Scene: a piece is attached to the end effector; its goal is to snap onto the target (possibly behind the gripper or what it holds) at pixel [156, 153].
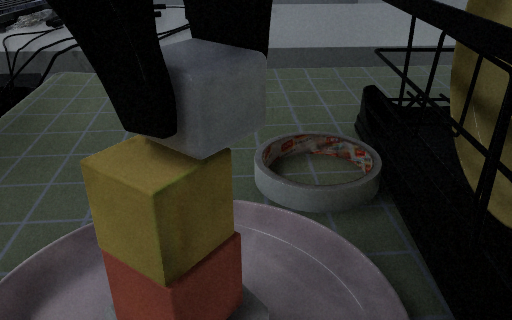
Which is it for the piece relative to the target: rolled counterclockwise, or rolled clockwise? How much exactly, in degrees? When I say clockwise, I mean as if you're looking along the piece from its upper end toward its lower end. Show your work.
Across its lower end, its midline runs from (163, 148) to (231, 117)
Matched to the target, that would run from (164, 149) to (229, 116)
So it's rolled about 3° clockwise
Answer: 3° clockwise
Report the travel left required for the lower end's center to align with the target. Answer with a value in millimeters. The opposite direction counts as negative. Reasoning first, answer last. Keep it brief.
Lower end at (199, 131), target at (156, 153)
Gap along the axis ≈ 2.1 mm
Pushed straight on, it lands at (200, 137)
Its miss has a component of 44.8 px right
Scale that way ≈ 3.08 px/mm
Offset = 44.8 / 3.08 = 14.5 mm
Answer: 14.5
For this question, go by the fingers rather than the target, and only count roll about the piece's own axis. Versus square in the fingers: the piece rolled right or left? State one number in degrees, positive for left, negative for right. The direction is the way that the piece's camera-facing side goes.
1
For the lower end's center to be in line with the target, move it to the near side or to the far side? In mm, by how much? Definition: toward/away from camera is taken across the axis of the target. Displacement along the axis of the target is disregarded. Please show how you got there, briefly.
Lower end at (199, 131), target at (156, 153)
Gap along the axis ≈ 2.1 mm
Pushed straight on, it lands at (200, 137)
Its miss has a component of 12.2 px to the far side
Scale that way ≈ 1.31 px/mm
Offset = 12.2 / 1.31 = 9.3 mm
Answer: 9.3 mm to the near side
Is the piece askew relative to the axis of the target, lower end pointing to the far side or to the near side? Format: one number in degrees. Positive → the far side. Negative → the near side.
1
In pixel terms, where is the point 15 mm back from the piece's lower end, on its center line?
(196, 89)
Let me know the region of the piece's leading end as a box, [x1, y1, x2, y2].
[130, 106, 267, 164]
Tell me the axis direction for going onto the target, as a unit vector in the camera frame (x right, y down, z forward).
[0.01, 0.88, 0.47]
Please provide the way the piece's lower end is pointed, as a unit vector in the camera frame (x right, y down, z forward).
[0.00, 0.88, 0.48]
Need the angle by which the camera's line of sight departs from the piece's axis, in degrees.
65
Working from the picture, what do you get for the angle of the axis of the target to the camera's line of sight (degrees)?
64
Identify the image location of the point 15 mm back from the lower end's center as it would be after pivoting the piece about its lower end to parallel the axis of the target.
(196, 89)
